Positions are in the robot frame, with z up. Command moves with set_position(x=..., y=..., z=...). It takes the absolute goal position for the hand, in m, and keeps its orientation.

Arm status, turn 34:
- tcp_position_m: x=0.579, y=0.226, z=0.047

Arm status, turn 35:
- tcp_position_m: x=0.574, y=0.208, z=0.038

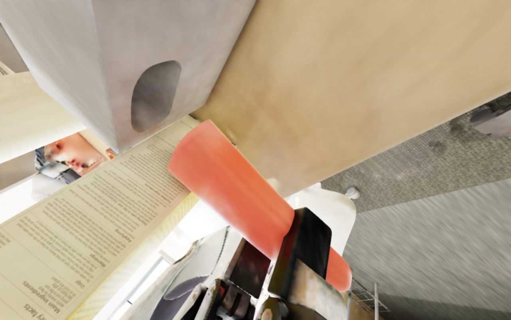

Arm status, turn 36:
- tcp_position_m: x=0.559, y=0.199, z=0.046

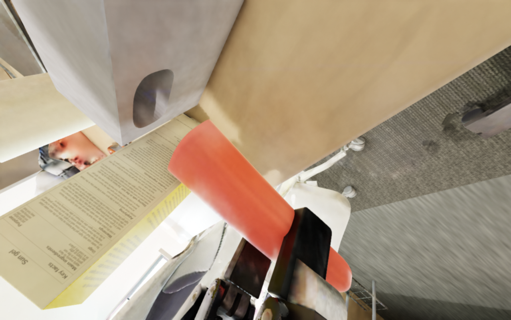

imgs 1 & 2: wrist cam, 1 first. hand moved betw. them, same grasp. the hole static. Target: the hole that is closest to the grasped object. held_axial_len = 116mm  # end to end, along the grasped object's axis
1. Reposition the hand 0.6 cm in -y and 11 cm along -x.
set_position(x=0.449, y=0.193, z=0.046)
